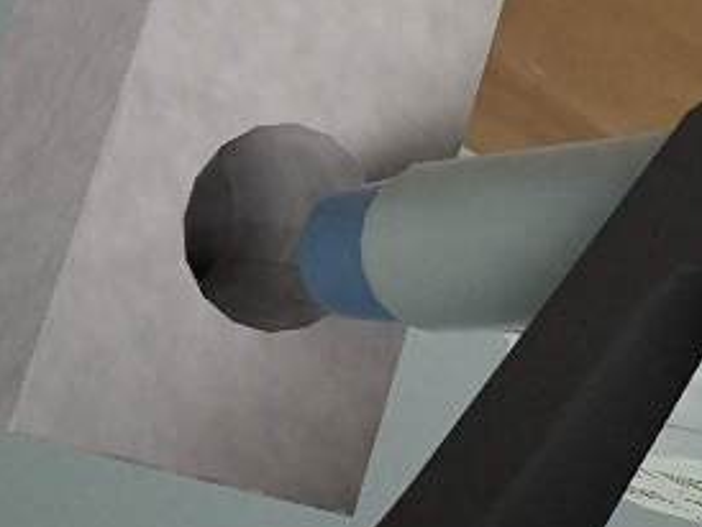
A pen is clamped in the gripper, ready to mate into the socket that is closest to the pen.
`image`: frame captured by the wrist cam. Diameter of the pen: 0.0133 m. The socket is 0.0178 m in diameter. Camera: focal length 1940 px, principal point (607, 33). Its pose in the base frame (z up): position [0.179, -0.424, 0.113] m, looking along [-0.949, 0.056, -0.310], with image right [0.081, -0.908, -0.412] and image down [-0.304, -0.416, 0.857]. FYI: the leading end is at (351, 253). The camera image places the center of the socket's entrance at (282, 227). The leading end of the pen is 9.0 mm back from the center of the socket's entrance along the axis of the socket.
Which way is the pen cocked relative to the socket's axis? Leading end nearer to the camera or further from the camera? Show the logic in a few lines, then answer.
Leading end at (351, 253)
20 mm back along its center line: (512, 240)
If it were straight, that would be at (471, 270)
The difference has a component of 40.3 px further from the camera
At about 11.5 px/mm, that's 40.3 / 11.5 = 3.5 mm
Its tail end leans asin(3.5 / 20) = 10° that way, so its leading end points nearer to the camera
Answer: nearer

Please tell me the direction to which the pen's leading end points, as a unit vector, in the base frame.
[-0.76, 0.62, 0.18]

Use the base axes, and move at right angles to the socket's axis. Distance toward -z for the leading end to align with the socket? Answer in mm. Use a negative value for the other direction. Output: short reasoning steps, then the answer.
Move toward the bottom of the picture ≈ -1.5 mm, along [-0.19, -0.30, 0.93]
Move further from the camera ≈ -2.4 mm, along [-0.50, -0.79, -0.36]
z: -1.5 × 0.93 + -2.4 × -0.36 = -0.5 mm
Answer: 0.5

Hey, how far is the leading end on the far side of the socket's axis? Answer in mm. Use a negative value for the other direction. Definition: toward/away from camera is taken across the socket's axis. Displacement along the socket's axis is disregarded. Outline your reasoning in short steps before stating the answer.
Leading end at (351, 253), socket at (282, 227)
Gap along the axis ≈ 9.0 mm
Pushed straight in, it lands at (305, 247)
Its miss has a component of 25.8 px further from the camera
Scale that way ≈ 10.62 px/mm
Offset = 25.8 / 10.62 = 2.4 mm
Answer: 2.4

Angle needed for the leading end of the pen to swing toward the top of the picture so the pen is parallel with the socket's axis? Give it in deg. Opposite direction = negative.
7
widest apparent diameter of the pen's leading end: 132 px
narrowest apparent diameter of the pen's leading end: 104 px
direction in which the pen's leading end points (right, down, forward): [-0.70, 0.13, 0.70]
